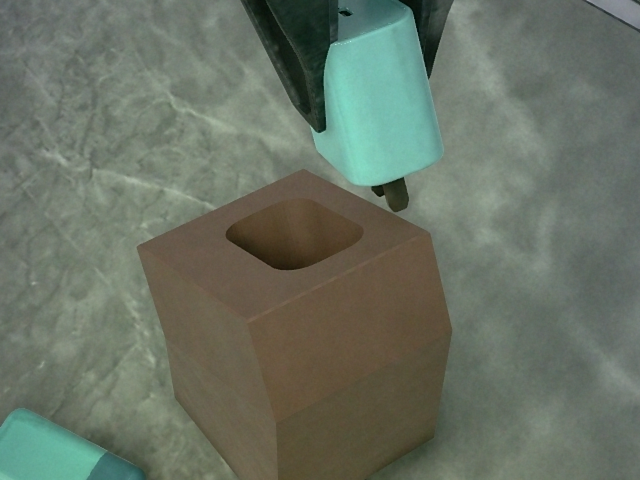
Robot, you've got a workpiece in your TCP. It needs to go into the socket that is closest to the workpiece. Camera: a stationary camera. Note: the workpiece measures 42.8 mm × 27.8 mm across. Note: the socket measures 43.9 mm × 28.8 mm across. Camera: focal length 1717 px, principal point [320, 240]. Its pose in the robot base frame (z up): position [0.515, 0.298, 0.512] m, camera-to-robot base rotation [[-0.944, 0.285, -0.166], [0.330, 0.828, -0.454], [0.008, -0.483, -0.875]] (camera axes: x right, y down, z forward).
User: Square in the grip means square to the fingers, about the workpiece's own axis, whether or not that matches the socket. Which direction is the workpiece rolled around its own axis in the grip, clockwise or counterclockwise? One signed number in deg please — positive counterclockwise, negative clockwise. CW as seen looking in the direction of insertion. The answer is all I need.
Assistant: -11
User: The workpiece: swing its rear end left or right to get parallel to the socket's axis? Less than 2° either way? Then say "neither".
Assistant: neither
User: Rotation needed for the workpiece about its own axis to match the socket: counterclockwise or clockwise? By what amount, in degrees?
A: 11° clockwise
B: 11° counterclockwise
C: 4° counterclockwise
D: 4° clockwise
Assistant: B
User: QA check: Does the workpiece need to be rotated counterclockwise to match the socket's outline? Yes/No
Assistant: Yes
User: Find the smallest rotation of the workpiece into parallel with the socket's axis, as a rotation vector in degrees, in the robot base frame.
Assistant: [0, 0, 0]
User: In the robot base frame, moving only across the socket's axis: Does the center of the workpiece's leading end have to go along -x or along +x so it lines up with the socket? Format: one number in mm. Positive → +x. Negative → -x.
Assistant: +28.2
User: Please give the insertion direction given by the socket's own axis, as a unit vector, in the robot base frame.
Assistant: [-0.04, 0.60, -0.80]
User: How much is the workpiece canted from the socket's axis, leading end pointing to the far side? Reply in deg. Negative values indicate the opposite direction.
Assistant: 0
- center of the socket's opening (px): [293, 232]
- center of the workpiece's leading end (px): [392, 202]
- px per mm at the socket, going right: 3.5
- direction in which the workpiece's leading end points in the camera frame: [0.24, 0.87, 0.44]
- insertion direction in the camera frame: [0.23, 0.87, 0.44]
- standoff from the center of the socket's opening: 2.5 mm
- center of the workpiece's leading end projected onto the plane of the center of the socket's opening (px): [393, 210]
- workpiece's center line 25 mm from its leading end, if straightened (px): [372, 122]
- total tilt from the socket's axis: 1°
